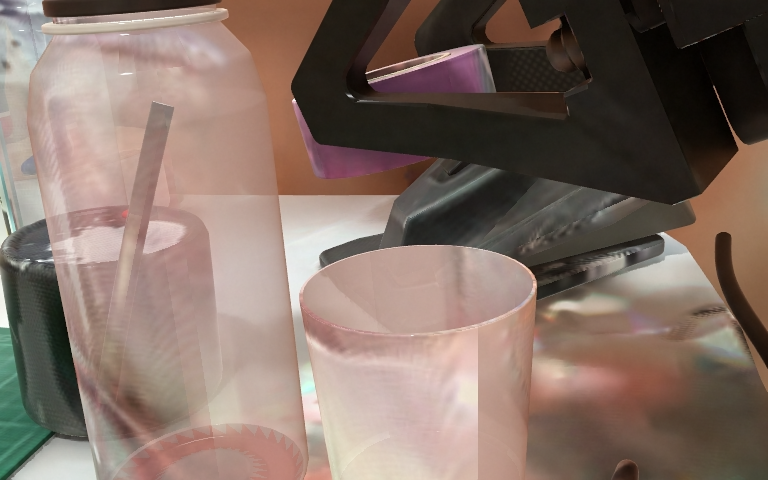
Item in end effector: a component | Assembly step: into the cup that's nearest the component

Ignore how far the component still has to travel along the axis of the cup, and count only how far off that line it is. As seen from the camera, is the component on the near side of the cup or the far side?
near

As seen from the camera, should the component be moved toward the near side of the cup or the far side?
far

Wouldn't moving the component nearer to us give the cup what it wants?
No

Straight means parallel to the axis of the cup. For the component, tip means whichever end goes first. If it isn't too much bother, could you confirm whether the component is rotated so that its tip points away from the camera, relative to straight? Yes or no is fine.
No

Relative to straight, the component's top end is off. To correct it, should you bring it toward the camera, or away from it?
toward

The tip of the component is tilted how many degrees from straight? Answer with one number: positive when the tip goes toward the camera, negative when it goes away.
+4°

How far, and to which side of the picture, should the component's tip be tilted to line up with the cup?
12° to the left

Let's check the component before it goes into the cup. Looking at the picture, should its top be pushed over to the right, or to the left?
Right

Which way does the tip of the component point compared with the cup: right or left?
Right
